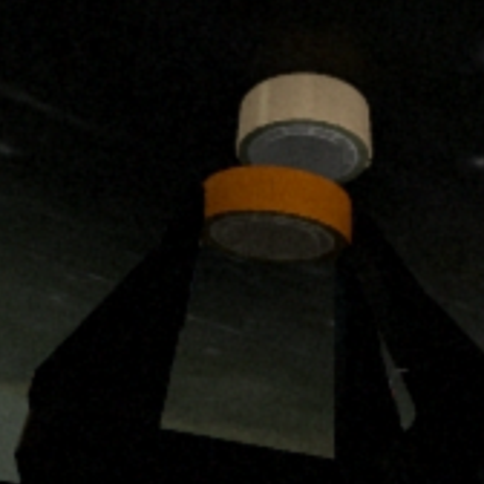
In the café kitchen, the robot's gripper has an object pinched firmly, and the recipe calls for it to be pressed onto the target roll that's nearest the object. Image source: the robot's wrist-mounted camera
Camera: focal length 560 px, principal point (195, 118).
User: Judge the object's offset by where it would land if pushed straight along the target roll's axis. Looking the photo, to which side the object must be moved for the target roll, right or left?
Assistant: Right

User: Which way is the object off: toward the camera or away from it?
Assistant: Toward the camera, 7 mm.

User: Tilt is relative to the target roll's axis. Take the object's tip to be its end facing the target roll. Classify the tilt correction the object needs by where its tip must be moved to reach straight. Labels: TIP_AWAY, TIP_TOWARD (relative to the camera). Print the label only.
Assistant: TIP_AWAY

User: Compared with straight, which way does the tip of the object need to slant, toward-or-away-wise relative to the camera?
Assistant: Away from the camera
